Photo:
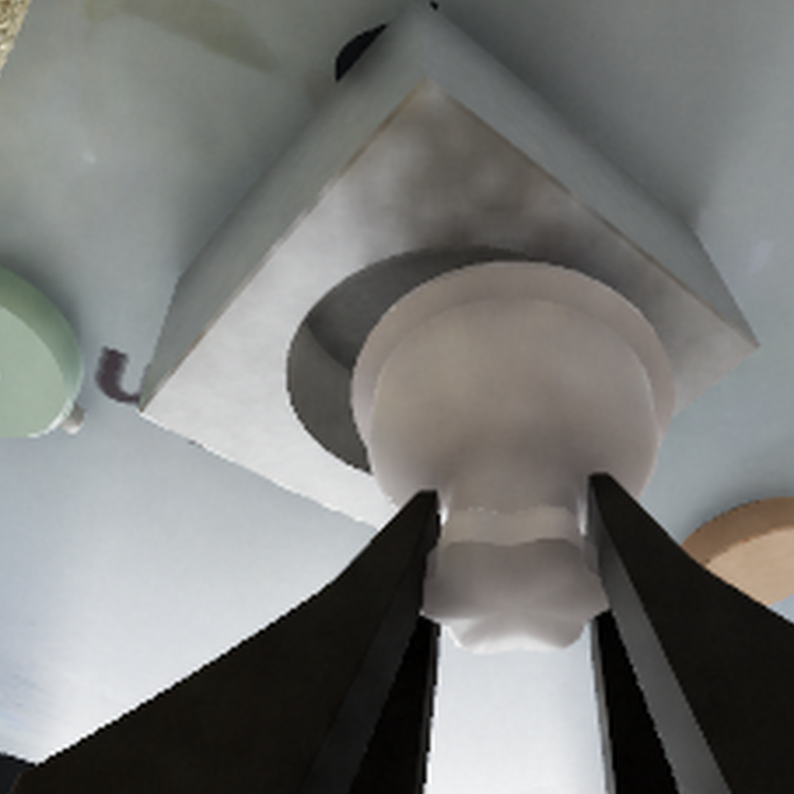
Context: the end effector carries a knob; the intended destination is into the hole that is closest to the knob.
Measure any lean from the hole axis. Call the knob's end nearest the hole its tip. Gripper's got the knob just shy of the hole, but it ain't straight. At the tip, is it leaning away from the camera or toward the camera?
Away
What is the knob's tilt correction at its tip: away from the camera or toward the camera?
The tip needs 9° toward the camera.
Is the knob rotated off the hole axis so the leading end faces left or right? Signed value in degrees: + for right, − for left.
7
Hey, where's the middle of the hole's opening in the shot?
(453, 383)
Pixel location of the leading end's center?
(513, 399)
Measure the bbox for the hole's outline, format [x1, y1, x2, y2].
[286, 244, 615, 486]
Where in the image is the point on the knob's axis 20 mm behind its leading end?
(513, 482)
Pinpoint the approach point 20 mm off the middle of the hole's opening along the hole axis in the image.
(464, 473)
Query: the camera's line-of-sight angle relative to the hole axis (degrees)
45
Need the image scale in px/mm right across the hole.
5.8
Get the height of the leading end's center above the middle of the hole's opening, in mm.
6
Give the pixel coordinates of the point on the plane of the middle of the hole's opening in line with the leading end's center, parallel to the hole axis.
(508, 375)
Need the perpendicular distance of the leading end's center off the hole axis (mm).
9
